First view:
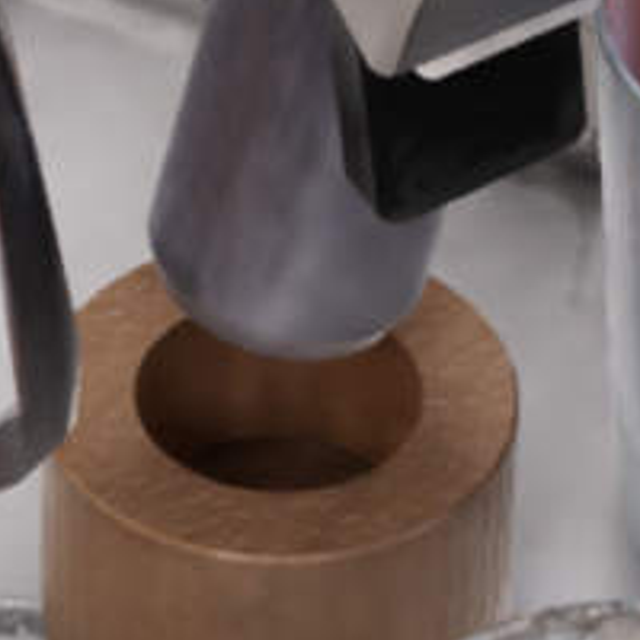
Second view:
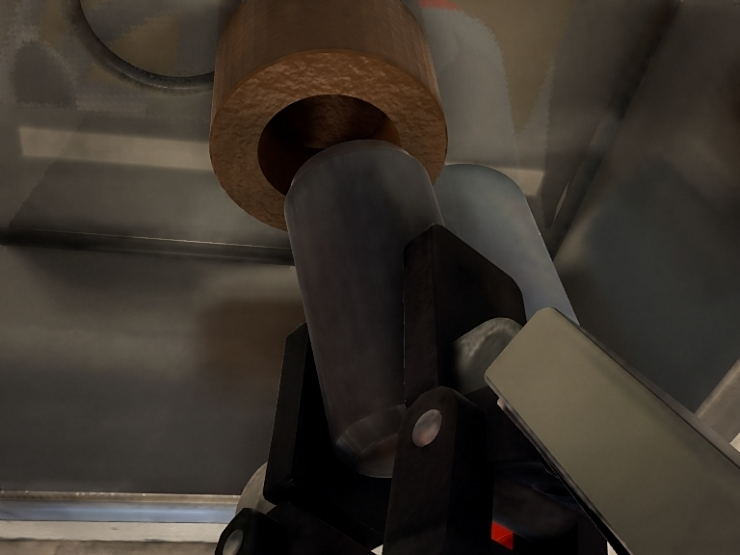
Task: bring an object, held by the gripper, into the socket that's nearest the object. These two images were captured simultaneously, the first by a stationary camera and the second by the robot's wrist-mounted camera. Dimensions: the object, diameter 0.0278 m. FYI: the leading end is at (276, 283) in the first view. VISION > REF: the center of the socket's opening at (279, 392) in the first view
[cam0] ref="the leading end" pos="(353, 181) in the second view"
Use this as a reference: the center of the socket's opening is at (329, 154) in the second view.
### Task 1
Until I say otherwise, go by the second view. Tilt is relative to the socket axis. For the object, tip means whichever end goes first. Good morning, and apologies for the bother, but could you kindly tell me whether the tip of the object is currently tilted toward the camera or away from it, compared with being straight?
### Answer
Toward
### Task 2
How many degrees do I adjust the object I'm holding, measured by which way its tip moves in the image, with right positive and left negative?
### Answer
8°
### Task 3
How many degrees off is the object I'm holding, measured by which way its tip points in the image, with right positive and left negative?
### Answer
-8°
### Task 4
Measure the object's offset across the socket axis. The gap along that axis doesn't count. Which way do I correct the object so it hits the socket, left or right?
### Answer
left
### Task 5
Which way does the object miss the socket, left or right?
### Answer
right
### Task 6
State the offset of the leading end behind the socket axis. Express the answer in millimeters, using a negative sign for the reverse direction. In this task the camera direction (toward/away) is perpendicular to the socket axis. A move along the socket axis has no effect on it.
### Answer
-1.7
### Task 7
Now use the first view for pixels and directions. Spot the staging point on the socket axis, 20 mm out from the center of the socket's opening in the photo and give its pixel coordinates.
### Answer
(281, 241)
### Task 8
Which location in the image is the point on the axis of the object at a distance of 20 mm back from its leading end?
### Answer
(323, 124)
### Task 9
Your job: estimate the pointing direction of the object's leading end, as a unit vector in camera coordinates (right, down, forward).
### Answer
[-0.22, 0.78, 0.59]
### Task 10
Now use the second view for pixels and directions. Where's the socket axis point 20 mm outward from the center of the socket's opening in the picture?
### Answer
(334, 224)
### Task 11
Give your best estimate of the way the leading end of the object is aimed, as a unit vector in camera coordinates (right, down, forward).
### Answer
[-0.21, -0.83, 0.51]
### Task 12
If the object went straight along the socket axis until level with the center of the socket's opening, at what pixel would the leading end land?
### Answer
(349, 145)
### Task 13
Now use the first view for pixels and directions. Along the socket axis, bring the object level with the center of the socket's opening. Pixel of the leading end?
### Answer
(274, 362)
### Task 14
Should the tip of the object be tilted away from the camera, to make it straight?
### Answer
Yes
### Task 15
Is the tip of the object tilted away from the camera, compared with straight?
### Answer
No
